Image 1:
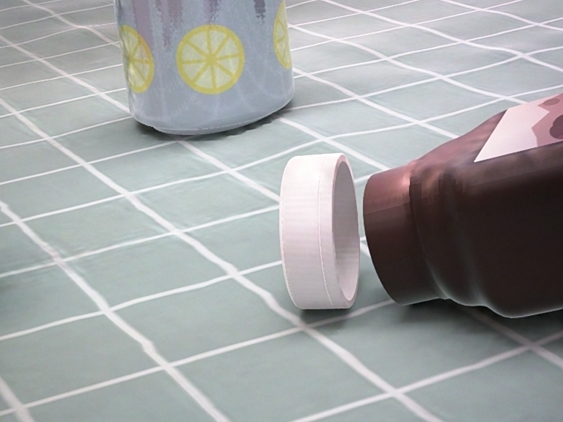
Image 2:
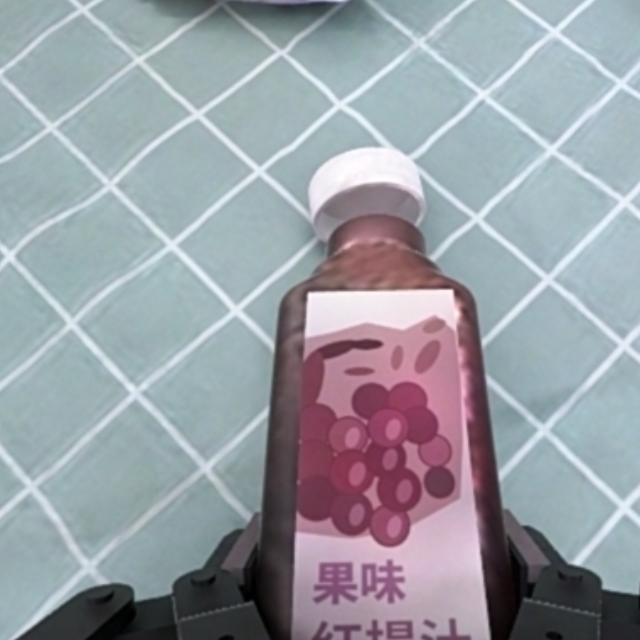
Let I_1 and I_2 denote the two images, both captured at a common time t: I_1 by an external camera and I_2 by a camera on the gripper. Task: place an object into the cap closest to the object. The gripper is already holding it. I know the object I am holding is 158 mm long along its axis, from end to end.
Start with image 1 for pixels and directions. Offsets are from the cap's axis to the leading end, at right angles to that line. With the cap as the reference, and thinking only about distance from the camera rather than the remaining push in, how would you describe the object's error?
Further from the camera than the target
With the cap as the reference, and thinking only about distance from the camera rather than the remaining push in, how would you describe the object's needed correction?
Closer to the camera
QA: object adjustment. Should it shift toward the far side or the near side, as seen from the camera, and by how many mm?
Near side, 1.6 mm
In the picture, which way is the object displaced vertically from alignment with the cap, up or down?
Down
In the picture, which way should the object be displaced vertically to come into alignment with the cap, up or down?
Up
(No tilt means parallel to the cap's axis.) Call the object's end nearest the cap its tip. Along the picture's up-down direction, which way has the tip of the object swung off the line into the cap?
Downward
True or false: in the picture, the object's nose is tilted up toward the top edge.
False
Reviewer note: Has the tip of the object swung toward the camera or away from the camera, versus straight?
The tip has swung 13° away from the camera.
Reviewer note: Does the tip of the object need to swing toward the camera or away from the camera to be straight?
The tip needs to swing 13° toward the camera.
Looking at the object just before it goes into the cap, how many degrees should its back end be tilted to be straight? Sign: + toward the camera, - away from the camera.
-13°
